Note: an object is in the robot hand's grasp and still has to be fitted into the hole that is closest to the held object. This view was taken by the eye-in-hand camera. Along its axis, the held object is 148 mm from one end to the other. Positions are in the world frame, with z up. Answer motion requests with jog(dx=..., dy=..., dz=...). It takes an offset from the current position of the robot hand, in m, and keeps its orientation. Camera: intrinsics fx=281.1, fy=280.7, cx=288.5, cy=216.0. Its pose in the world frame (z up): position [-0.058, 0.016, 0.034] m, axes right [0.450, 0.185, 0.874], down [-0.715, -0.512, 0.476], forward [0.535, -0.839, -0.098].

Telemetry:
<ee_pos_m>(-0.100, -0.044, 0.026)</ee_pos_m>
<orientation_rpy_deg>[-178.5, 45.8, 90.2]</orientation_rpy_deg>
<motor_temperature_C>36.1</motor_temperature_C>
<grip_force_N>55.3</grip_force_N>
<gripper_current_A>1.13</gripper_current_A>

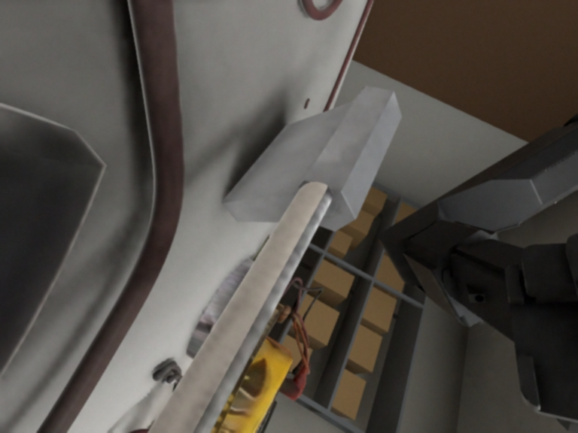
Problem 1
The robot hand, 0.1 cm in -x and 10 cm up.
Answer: jog(dx=-0.001, dy=0.000, dz=0.100)
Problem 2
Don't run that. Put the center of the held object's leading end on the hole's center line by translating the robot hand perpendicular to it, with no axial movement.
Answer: jog(dx=0.000, dy=-0.007, dz=0.003)
